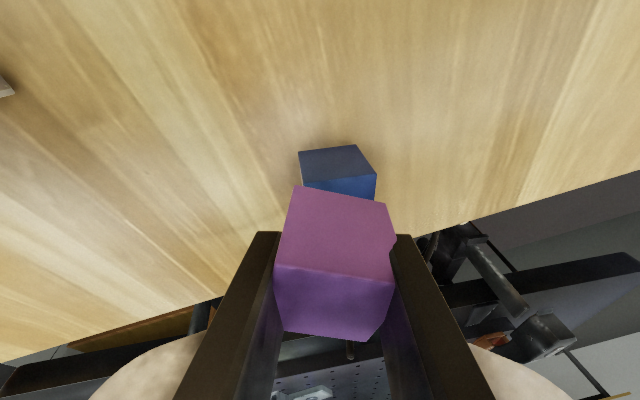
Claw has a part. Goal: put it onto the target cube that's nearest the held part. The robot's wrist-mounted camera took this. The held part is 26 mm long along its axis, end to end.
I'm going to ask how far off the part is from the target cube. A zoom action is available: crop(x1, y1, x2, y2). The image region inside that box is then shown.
crop(170, 70, 400, 300)
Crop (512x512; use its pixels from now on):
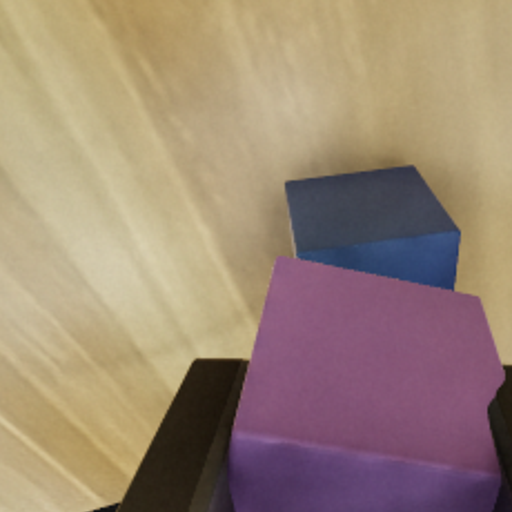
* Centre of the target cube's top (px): (381, 306)
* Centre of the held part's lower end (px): (355, 348)
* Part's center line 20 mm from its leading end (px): (354, 483)
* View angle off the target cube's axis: 42°
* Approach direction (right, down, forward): [-0.16, -0.60, 0.78]
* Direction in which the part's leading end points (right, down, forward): [0.04, -0.60, 0.80]
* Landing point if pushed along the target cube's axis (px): (338, 286)
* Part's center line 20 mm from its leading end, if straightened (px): (392, 482)
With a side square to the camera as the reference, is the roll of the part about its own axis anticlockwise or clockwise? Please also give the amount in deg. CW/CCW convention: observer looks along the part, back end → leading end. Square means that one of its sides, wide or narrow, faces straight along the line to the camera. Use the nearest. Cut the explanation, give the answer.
Clockwise, 14°
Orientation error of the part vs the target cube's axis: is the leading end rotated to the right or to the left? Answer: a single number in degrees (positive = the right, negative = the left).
11
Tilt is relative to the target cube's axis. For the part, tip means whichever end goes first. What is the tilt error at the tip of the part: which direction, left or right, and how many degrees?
Right, 11°
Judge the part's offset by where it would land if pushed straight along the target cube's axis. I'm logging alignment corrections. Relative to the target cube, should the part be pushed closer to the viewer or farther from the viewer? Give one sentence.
It should be pushed farther from the viewer.
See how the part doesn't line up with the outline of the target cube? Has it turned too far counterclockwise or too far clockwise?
clockwise
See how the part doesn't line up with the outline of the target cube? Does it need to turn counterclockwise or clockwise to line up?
counterclockwise
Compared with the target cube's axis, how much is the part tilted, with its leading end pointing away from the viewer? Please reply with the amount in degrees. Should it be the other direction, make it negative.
4
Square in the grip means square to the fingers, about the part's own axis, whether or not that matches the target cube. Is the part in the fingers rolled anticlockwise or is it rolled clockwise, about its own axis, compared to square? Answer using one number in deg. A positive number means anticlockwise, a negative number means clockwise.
-13
